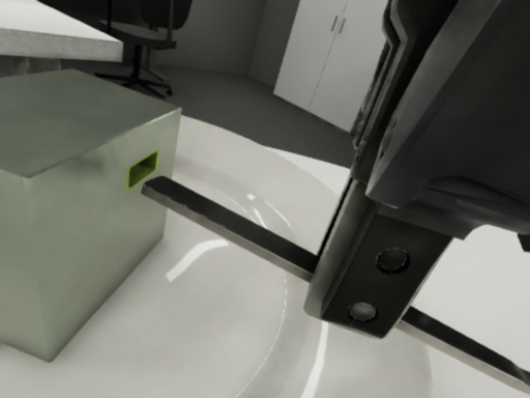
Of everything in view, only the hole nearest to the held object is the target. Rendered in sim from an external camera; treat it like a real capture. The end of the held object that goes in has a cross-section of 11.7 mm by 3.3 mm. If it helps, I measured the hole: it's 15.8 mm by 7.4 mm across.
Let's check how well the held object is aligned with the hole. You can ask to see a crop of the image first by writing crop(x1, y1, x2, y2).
crop(30, 50, 320, 340)
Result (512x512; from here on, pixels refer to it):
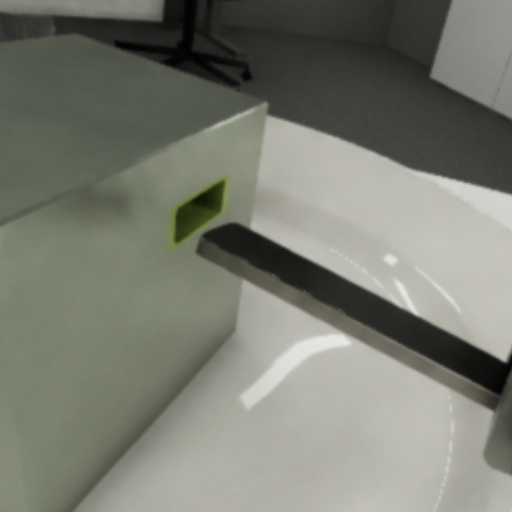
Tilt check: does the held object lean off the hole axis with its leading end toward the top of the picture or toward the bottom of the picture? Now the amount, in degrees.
7° up
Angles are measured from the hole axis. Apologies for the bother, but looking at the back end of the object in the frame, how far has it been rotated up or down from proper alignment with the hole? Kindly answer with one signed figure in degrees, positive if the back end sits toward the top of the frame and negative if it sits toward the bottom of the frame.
-7°
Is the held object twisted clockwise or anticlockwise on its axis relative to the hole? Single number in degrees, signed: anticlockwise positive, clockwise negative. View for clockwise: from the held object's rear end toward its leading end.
-10
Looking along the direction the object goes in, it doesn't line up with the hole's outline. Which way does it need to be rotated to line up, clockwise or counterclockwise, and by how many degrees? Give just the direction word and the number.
counterclockwise 10
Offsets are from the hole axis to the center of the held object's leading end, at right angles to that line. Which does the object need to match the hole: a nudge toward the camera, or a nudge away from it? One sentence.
It needs a nudge away from the camera.
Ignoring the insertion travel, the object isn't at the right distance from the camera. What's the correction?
Move it farther from the camera.
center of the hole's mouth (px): [200, 210]
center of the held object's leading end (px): [213, 235]
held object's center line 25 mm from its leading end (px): [347, 306]
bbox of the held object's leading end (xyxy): [190, 220, 234, 252]
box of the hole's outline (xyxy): [173, 178, 225, 246]
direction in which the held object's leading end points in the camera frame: [-0.89, -0.46, 0.06]
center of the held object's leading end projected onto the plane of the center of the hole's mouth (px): [169, 219]
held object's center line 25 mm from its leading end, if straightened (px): [356, 288]
